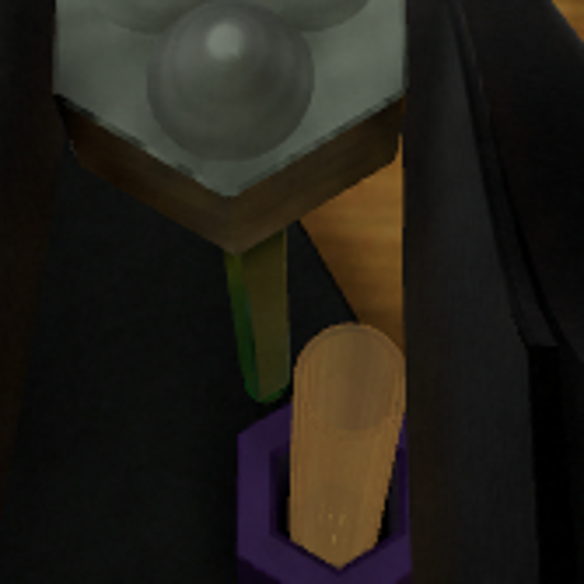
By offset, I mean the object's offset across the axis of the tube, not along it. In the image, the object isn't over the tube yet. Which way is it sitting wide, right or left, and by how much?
Left, 9.3 mm
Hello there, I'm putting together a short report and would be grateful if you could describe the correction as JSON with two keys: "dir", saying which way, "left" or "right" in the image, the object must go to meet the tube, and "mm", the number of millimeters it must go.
{"dir": "right", "mm": 9.3}
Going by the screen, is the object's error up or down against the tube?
The error is down on the screen.
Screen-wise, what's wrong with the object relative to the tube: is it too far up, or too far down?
It's too far down on the screen.
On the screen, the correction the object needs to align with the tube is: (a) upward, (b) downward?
(a) upward
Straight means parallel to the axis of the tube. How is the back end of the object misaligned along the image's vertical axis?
Tilted down
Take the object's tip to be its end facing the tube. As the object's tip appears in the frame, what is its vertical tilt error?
Tip tilted up
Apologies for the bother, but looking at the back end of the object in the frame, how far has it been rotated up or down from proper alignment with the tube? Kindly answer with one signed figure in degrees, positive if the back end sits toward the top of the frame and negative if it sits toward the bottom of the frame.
-6.5°
